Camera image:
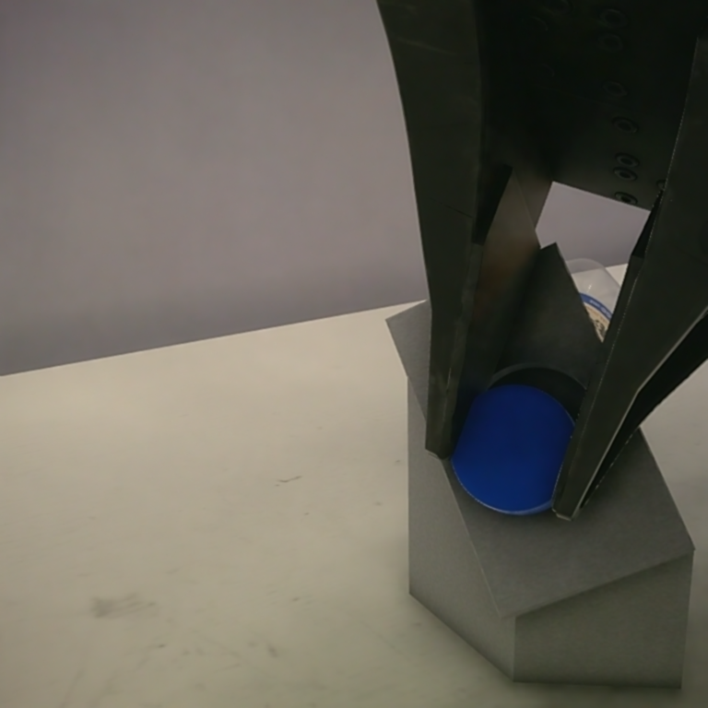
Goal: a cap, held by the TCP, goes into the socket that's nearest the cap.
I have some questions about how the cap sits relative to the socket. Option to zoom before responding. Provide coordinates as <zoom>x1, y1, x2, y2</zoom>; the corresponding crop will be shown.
<zoom>388, 300, 708, 620</zoom>
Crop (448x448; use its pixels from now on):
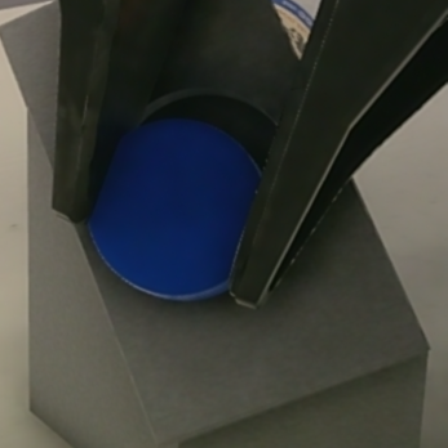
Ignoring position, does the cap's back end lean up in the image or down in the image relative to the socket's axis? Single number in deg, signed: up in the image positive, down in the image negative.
1
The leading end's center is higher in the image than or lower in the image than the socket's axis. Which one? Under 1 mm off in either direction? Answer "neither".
lower
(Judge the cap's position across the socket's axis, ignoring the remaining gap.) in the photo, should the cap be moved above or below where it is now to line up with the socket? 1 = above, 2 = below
1
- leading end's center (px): [183, 213]
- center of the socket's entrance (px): [200, 179]
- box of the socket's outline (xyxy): [108, 88, 295, 272]
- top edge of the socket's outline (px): [196, 87]
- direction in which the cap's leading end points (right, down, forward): [0.31, 0.21, 0.93]
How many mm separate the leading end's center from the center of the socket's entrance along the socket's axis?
Can't tell exactly from nearly end-on: roughly 0 to 16 mm. A side view would help.
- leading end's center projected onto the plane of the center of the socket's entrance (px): [184, 213]
